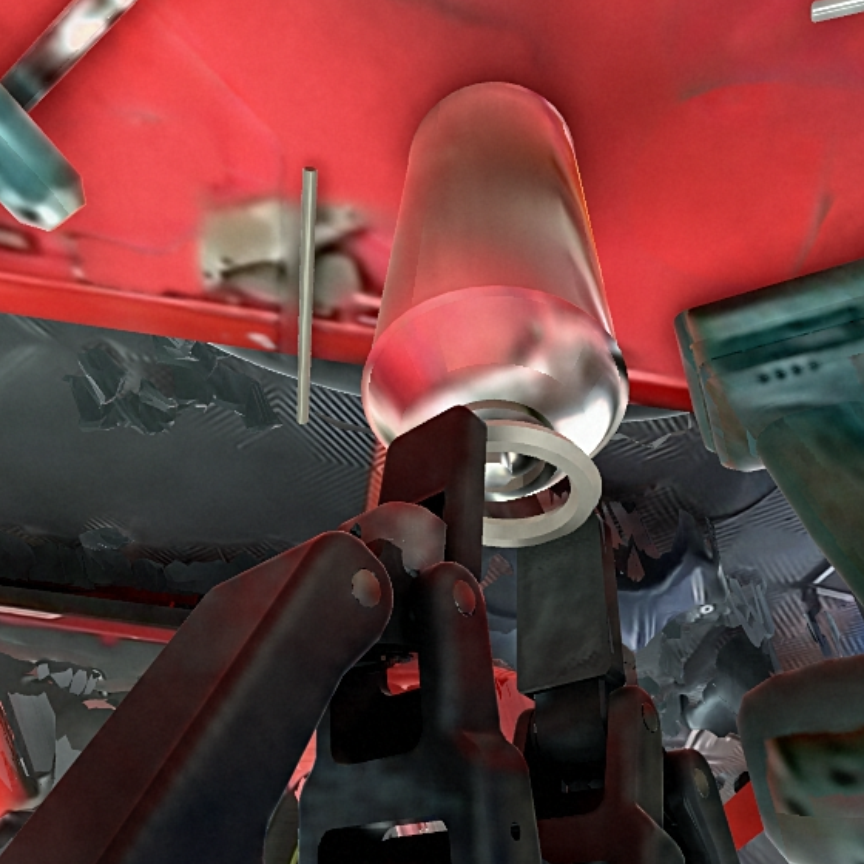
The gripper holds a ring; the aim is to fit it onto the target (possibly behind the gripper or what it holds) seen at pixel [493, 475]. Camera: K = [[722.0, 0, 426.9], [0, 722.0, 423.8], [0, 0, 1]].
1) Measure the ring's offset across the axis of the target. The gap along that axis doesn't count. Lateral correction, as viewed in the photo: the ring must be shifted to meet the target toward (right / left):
Left

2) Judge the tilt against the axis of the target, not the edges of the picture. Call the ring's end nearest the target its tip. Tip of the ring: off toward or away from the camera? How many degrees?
Toward, 6°

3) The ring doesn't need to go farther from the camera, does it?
Yes, it does.

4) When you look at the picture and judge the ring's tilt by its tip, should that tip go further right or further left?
The tip should go further left.

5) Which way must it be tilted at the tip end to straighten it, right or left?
left
